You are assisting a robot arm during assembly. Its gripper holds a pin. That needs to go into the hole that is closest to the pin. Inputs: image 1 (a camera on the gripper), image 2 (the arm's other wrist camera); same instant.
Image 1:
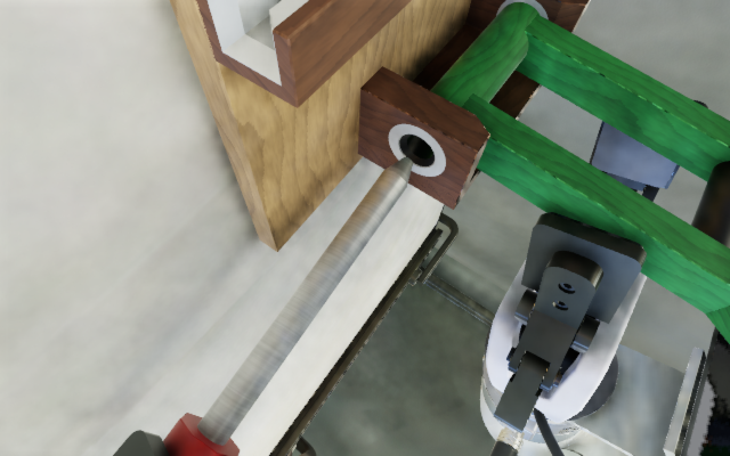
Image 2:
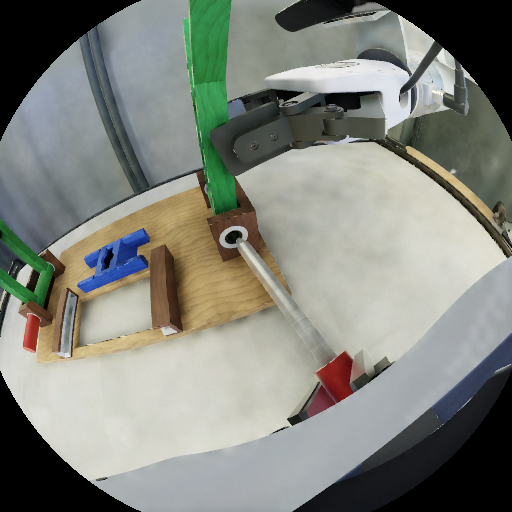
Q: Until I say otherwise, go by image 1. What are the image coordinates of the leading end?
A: [408, 160]
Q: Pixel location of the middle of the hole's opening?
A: [416, 150]
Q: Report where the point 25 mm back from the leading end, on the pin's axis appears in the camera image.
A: [364, 222]
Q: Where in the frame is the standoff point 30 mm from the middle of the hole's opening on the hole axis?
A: [361, 217]
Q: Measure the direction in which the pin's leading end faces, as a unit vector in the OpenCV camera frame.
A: [0.56, -0.79, 0.24]
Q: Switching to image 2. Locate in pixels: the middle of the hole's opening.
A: [233, 237]
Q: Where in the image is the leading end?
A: [238, 239]
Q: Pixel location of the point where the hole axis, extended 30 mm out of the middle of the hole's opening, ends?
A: [246, 270]
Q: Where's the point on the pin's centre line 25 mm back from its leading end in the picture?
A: [256, 263]
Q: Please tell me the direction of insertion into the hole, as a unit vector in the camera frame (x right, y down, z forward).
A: [-0.34, -0.72, 0.60]
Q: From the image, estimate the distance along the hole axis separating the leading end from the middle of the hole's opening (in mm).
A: 2.9 mm
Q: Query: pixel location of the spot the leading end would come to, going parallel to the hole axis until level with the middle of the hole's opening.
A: [237, 237]
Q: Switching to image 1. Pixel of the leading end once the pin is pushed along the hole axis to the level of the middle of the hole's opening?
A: [413, 154]
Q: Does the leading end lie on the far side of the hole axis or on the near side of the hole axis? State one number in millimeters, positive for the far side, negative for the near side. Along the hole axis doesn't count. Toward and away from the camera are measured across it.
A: 2.7
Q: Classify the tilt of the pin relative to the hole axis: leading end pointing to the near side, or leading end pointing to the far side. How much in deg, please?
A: Near side, 9°
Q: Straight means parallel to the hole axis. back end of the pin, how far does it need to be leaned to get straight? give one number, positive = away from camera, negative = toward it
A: -9°
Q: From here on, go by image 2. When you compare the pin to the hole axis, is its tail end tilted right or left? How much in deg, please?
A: Right, 10°
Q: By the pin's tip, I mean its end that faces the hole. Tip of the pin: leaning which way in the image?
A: Left
